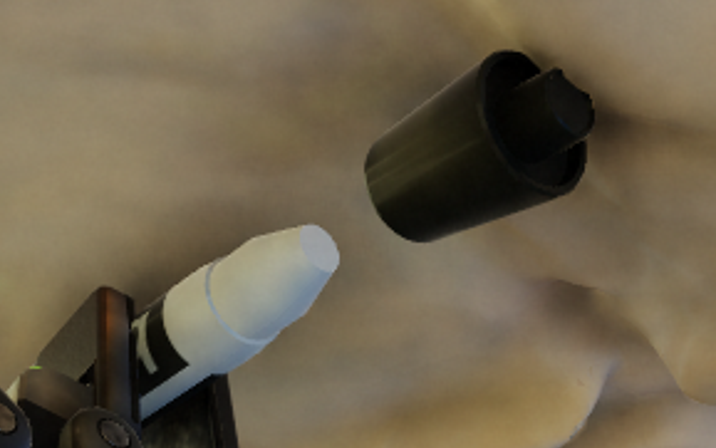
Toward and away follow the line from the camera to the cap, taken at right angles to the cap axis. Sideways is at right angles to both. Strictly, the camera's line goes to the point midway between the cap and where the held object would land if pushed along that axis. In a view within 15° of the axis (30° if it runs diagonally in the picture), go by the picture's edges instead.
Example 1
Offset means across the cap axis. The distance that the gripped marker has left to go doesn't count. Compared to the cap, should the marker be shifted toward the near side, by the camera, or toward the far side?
Toward the near side, 2.6 mm.

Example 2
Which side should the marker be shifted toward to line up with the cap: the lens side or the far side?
the lens side

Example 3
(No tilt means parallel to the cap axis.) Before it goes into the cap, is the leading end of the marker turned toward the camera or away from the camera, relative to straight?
away

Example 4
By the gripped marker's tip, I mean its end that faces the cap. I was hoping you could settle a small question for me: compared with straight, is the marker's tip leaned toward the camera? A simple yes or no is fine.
No

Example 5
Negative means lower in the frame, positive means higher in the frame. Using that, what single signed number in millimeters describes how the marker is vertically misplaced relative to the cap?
-1.6 mm

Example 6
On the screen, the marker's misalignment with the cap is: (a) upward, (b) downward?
(b) downward

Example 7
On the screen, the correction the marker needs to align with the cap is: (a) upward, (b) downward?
(a) upward

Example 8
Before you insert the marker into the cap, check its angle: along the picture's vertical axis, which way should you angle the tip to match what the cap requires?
Down
